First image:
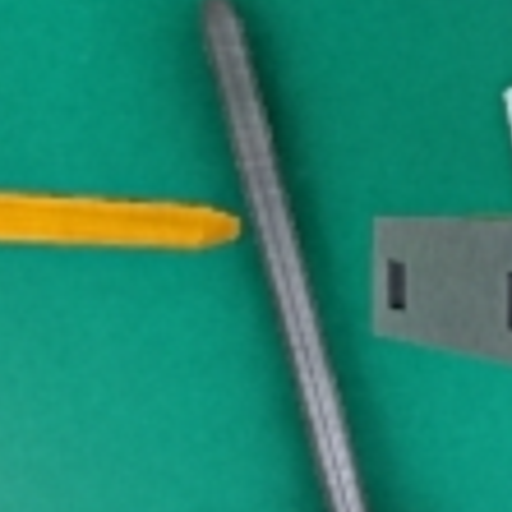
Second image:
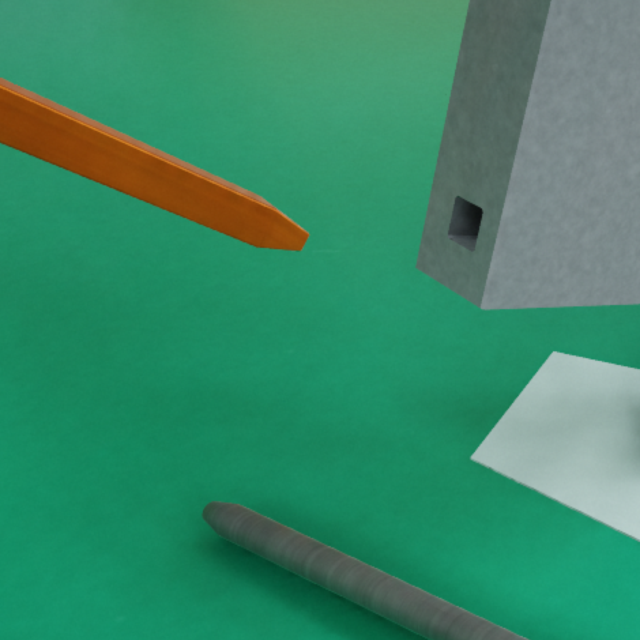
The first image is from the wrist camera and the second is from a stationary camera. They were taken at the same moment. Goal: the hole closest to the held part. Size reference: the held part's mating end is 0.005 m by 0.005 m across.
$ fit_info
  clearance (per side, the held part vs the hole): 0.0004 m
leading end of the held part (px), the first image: x=234, y=227
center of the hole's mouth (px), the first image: x=396, y=285
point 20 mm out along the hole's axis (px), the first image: x=228, y=288
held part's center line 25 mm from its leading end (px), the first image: x=35, y=217
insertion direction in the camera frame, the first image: [0.92, -0.02, 0.38]
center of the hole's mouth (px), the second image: x=465, y=223
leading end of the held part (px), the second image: x=302, y=240
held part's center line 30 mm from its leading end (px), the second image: x=38, y=126
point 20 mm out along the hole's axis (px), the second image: x=324, y=217
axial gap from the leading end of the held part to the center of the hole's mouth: 18.1 mm
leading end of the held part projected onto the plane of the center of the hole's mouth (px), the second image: x=426, y=243
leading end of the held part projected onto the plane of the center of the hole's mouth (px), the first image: x=382, y=226
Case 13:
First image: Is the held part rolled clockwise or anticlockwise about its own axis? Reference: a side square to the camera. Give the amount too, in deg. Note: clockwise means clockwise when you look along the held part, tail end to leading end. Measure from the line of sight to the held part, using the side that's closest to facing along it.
Unclear from this view: somewhere between 23.0° clockwise and 27.0° anticlockwise. I'd look again from closer, or from another side.
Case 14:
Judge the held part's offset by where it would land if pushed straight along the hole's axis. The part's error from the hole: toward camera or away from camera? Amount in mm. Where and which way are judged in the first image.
Away from camera, 4.9 mm.
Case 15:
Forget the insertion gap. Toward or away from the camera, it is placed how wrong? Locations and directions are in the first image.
Too far away from the camera
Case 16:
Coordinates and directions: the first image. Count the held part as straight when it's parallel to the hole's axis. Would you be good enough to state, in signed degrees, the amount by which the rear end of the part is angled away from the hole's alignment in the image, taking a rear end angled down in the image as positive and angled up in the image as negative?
-2.2°
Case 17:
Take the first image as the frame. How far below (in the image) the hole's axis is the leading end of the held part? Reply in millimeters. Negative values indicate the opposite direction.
-7.0
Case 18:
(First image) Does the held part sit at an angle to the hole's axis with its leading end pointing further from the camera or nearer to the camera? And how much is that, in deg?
further, 19.8°
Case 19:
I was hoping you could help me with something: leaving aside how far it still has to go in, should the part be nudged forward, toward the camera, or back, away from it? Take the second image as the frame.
forward
